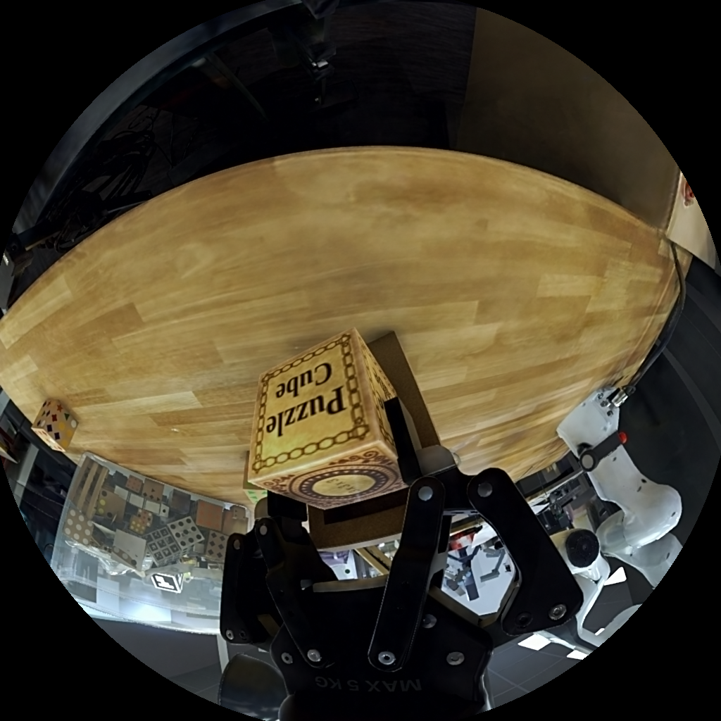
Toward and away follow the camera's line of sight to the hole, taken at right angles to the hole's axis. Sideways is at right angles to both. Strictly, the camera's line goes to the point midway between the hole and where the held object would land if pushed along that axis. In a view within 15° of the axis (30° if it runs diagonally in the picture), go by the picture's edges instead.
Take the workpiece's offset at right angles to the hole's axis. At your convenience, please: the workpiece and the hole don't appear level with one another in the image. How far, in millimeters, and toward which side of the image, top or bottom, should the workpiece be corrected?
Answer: Toward the bottom, 7.8 mm
